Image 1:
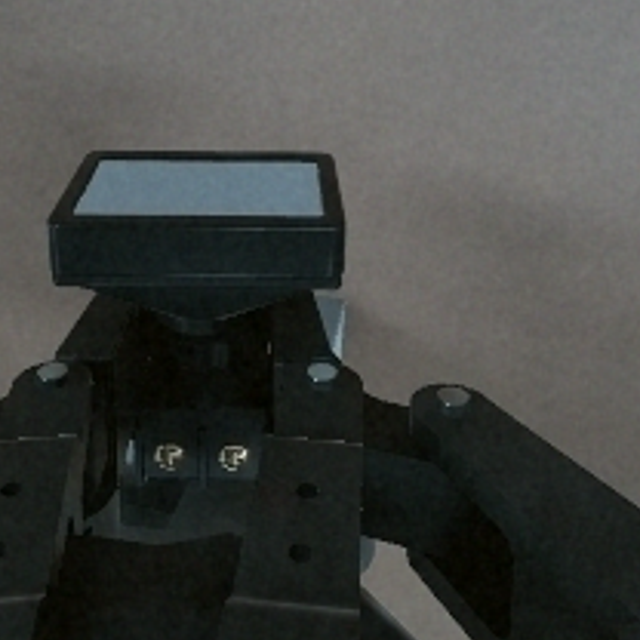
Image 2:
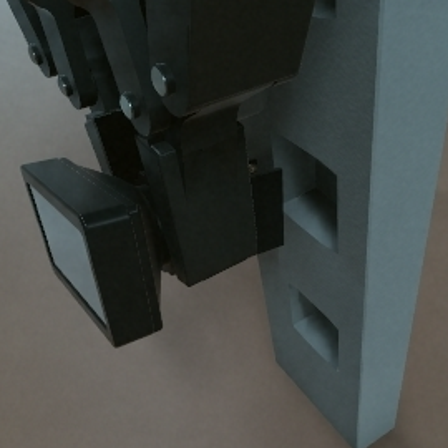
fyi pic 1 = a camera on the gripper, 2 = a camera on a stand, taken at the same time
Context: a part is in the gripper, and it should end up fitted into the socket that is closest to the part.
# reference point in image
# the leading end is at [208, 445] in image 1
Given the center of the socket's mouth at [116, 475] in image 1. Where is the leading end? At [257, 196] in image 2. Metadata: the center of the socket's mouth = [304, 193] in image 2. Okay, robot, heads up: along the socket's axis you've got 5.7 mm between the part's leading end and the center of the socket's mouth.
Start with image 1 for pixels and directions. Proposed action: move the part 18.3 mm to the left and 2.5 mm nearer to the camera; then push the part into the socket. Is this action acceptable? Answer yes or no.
No. Swing the part's tail end 6° to the right and 12° further from the camera, pivoting on its leading end. Roll it 11° clockwise, as seen from its tail end. Then make that move, and slide it straight in.
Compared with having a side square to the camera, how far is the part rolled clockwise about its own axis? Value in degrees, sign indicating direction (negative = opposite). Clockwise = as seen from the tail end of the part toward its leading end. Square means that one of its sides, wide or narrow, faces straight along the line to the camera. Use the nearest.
+6
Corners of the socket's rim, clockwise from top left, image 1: [77, 428], [202, 453], [163, 533], [17, 501]
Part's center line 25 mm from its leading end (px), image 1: [206, 340]
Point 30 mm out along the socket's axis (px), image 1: [127, 331]
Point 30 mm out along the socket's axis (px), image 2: [211, 241]
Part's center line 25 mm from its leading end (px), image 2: [184, 217]
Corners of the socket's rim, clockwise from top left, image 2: [269, 127], [337, 172], [337, 256], [279, 209]
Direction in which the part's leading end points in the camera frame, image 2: [0.81, -0.36, 0.46]
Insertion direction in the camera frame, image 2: [0.83, -0.49, 0.27]
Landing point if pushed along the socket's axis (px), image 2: [272, 188]
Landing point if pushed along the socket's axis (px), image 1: [206, 471]
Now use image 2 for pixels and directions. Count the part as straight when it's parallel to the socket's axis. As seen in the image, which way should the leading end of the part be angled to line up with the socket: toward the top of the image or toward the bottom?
top
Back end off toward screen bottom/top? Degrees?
Toward screen top, 9°
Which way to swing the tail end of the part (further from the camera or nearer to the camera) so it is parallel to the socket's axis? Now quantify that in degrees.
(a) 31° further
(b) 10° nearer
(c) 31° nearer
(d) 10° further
d
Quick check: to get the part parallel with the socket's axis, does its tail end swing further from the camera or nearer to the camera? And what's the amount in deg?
10° further
